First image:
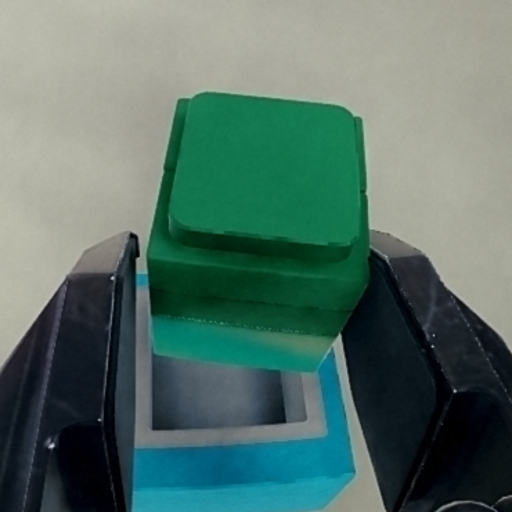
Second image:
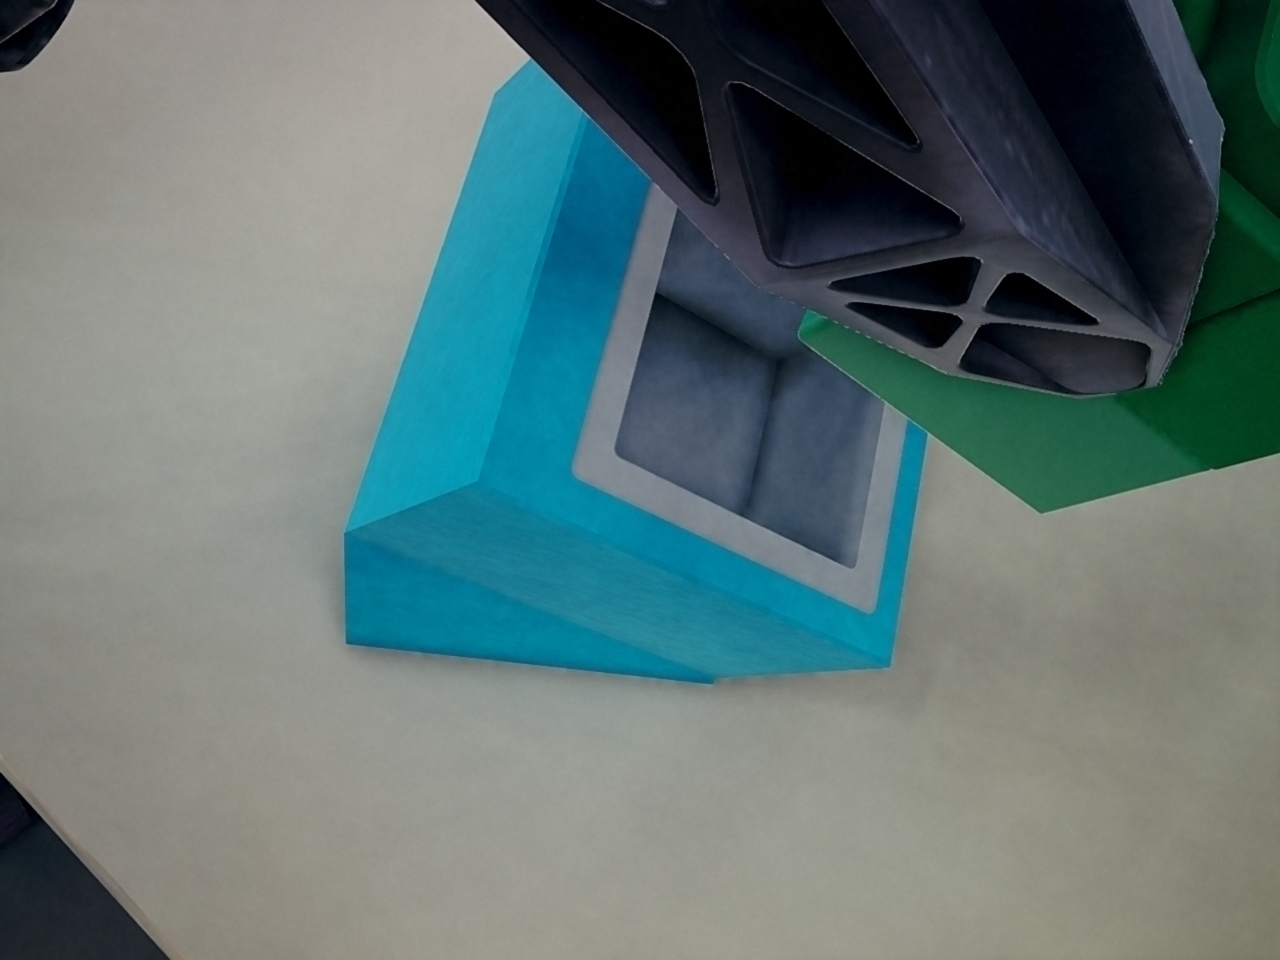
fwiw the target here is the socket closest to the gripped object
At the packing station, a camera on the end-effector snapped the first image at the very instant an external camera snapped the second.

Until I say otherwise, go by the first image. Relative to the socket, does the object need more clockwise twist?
No.

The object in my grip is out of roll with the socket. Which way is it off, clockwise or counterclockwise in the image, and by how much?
Clockwise, by 11°.

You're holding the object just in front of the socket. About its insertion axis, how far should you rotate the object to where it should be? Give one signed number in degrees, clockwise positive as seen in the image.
-11°

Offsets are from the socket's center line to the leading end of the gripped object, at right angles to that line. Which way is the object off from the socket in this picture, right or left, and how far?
Right, 2 mm

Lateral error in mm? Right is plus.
2 mm

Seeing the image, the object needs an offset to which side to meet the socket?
The left

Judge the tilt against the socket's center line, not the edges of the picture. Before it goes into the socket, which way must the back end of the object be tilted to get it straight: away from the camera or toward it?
The back end must be tilted 7° away from the camera.

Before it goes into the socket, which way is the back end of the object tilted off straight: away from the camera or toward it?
The back end is tilted 7° toward the camera.

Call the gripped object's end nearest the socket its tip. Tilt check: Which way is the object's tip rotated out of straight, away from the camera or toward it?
The tip is rotated 7° away from the camera.

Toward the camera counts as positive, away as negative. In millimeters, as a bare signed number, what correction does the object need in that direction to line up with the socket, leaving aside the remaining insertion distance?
-2

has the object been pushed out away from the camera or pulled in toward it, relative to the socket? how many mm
pulled in toward the camera, 2 mm
